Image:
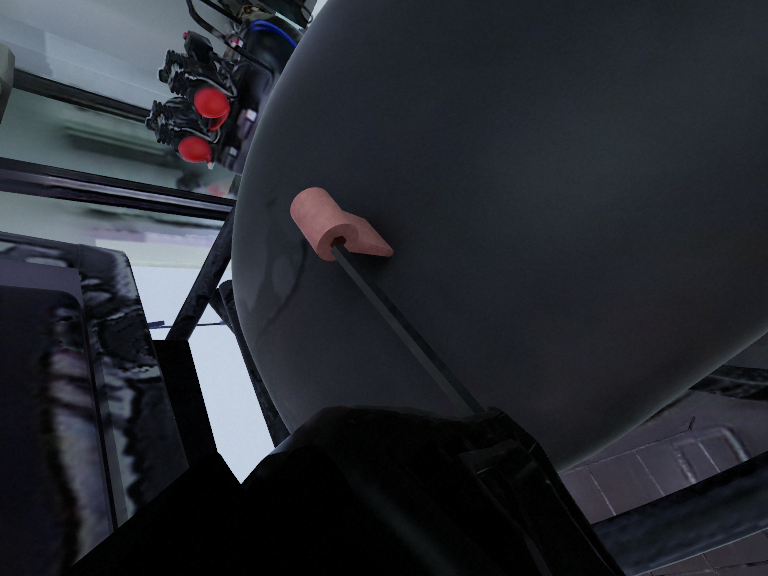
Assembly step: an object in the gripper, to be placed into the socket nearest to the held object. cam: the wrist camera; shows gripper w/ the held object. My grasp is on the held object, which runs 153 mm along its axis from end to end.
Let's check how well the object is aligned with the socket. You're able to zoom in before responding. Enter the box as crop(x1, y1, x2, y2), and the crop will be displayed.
crop(290, 200, 390, 300)
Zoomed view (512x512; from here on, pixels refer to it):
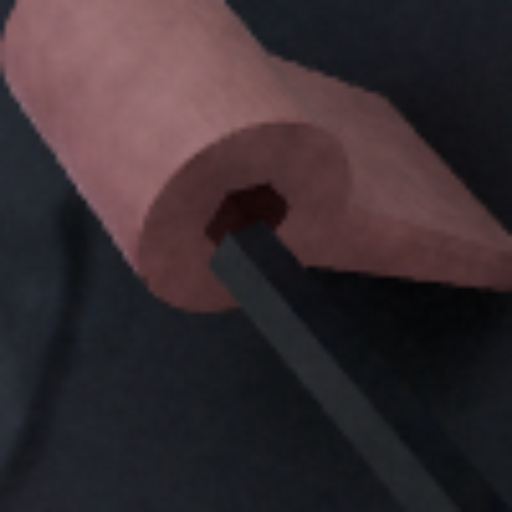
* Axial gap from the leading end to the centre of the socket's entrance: 4.2 mm
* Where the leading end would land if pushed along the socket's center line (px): (215, 215)

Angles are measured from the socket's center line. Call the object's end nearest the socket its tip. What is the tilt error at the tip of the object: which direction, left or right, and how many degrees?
Left, 2°

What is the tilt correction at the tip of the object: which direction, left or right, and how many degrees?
Right, 2°
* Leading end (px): (244, 253)
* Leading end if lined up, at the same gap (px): (276, 257)

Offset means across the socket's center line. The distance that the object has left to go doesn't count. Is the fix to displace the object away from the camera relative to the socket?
Yes

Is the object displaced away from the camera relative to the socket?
No
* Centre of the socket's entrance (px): (247, 219)
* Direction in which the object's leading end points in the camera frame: [-0.56, -0.65, 0.51]
